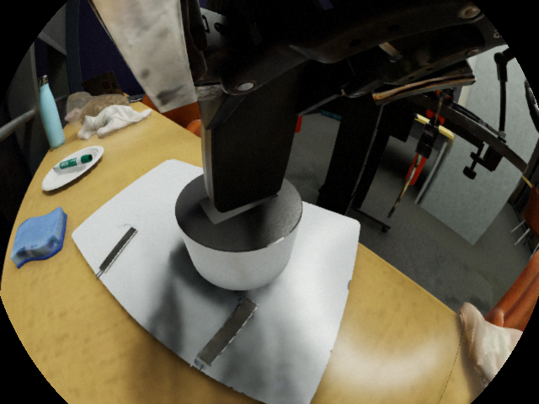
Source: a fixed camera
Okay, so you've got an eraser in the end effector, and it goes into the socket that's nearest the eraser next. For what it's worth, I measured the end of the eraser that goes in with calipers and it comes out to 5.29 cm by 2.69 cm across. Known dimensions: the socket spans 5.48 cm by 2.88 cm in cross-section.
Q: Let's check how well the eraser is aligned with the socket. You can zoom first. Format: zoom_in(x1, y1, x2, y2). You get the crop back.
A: zoom_in(130, 0, 430, 300)
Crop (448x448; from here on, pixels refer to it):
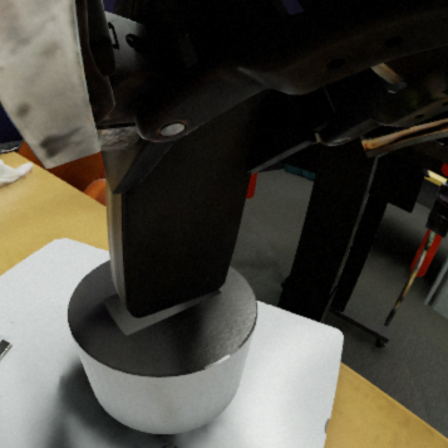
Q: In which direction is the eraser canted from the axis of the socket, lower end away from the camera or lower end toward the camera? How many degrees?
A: 4° away
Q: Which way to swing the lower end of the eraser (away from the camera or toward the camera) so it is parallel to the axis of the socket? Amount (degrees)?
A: 4° toward
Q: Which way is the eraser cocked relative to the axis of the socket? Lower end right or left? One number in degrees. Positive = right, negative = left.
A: -3
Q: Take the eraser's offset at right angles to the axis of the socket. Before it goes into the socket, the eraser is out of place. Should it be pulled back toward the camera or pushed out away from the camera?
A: Pulled back
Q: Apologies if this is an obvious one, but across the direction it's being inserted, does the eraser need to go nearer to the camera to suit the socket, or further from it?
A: nearer
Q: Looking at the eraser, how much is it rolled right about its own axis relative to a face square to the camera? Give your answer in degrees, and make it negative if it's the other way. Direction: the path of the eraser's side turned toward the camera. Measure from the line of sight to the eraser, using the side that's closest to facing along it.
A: 31
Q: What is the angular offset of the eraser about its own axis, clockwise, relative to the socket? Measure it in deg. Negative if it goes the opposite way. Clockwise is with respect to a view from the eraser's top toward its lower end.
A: 4
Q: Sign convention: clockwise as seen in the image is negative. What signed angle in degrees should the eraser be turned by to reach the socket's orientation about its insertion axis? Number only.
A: 4
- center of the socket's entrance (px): [162, 296]
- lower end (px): [168, 288]
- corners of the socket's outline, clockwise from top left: [100, 300], [190, 265], [223, 292], [125, 336]
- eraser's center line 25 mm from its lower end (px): [171, 246]
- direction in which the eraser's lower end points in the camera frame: [-0.14, 0.71, 0.69]
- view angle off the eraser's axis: 48°
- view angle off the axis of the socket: 50°
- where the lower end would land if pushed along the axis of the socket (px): [168, 291]
